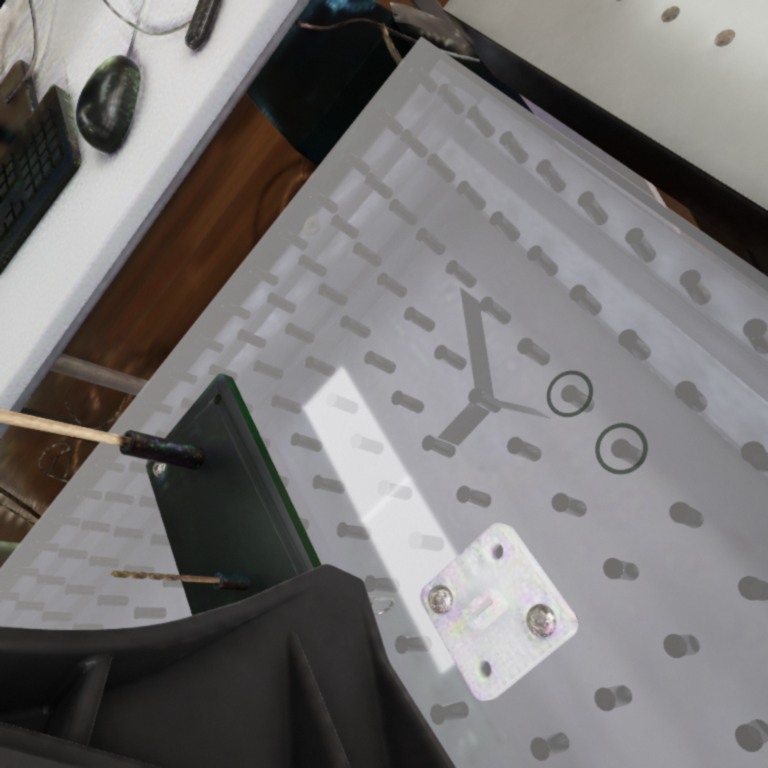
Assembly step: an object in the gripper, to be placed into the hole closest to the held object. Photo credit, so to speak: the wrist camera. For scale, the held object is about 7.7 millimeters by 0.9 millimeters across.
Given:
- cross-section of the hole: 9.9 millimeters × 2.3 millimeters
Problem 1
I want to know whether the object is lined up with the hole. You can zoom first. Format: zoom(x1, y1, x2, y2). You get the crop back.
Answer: zoom(320, 510, 520, 710)
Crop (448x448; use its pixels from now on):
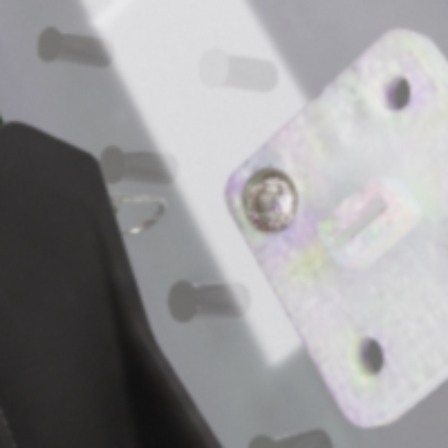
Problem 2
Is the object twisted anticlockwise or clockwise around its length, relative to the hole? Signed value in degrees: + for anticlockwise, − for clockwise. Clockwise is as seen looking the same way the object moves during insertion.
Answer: 0
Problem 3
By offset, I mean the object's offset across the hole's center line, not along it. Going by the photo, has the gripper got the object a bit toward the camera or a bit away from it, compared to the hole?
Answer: A bit away from the camera, 6 mm.
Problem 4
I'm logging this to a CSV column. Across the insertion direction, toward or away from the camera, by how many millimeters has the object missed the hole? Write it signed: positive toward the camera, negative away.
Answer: -6
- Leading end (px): (159, 217)
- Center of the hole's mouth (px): (357, 221)
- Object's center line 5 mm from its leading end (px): (130, 216)
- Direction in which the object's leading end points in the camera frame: [0.68, 0.26, 0.68]
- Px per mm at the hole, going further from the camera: 6.5
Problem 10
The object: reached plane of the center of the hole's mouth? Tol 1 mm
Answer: No
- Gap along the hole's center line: 37 mm
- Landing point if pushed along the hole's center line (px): (321, 223)
